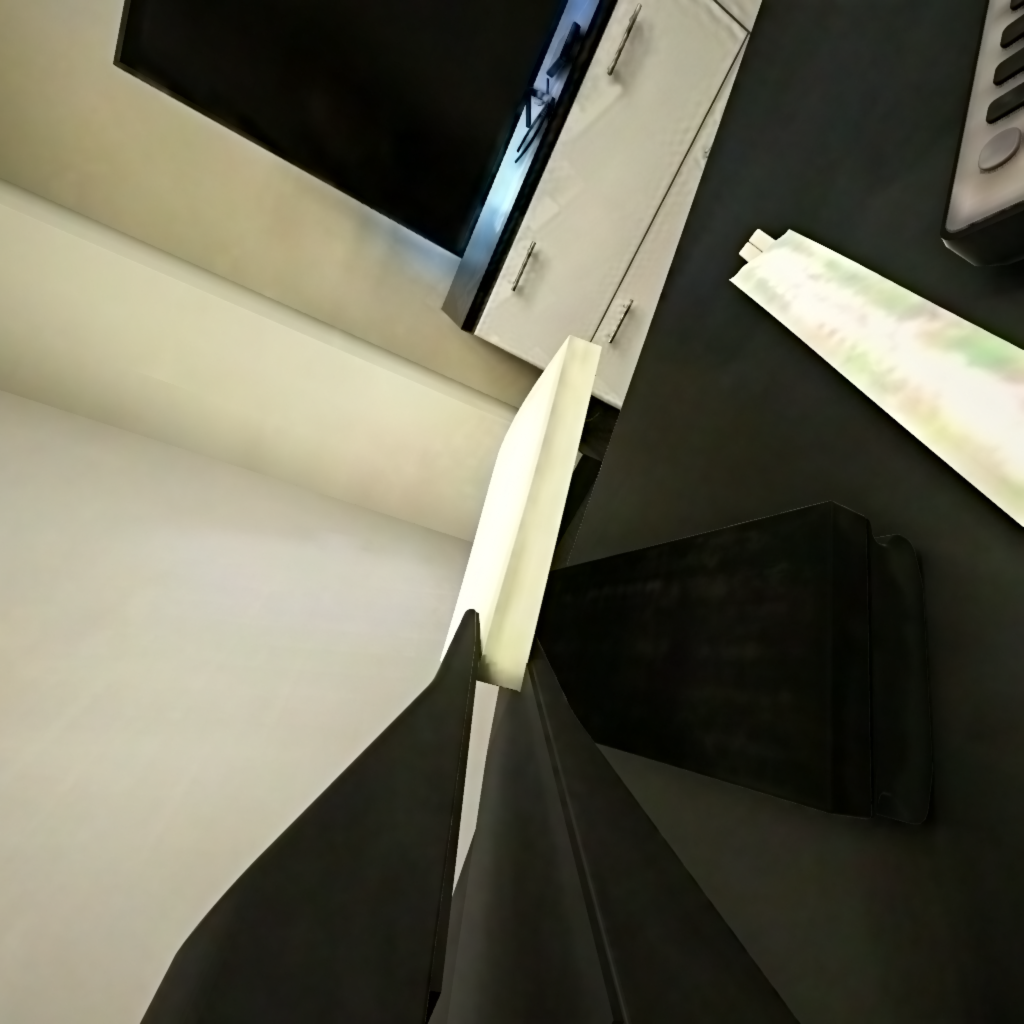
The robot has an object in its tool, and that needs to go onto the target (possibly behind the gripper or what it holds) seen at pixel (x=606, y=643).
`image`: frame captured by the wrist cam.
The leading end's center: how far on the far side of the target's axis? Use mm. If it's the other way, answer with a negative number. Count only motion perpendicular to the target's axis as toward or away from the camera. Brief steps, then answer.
Leading end at (522, 536), target at (606, 643)
Gap along the axis ≈ 29.7 mm
Pushed straight on, it lands at (608, 565)
Its miss has a component of 18.0 px to the far side
Scale that way ≈ 1.96 px/mm
Offset = 18.0 / 1.96 = 9.2 mm
Answer: 9.2
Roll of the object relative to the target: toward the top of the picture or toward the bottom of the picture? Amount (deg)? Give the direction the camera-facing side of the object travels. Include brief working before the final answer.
Across its leading end, its midline runs from (485, 676) to (553, 416)
Matched to the target, that would run from (487, 677) to (551, 419)
So it's rolled about 3° toward the bottom of the picture
Answer: Down, 3 deg
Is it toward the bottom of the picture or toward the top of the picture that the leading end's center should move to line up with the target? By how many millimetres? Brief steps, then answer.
Leading end at (522, 536), target at (606, 643)
Gap along the axis ≈ 29.7 mm
Pushed straight on, it lands at (608, 565)
Its miss has a component of 75.1 px toward the top of the picture
Scale that way ≈ 3.46 px/mm
Offset = 75.1 / 3.46 = 21.7 mm
Answer: Down, 21.7 mm
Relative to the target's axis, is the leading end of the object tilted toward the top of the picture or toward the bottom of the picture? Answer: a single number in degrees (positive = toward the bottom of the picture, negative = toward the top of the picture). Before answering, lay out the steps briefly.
Leading end at (522, 536)
10 mm back along its center line: (488, 526)
If it were straight, that would be at (490, 525)
The difference has a component of 0.0 px toward the bottom of the picture
At about 3.61 px/mm, that's 0.0 / 3.61 = 0.0 mm
Its tail end leans asin(0.0 / 10) = 0° that way
Answer: 0
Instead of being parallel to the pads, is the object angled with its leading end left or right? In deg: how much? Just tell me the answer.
Right, 90 deg
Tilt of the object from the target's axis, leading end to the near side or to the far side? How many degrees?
Near side, 12 deg
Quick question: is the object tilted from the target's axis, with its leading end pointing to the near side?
Yes
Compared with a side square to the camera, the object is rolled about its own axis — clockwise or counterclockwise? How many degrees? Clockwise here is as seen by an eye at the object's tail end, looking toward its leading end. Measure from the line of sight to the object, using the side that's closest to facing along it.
Counterclockwise, 14 deg
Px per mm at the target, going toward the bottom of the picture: 3.6
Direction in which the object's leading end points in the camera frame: [0.94, 0.30, 0.15]
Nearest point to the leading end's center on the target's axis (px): (512, 618)
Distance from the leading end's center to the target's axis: 23.6 mm
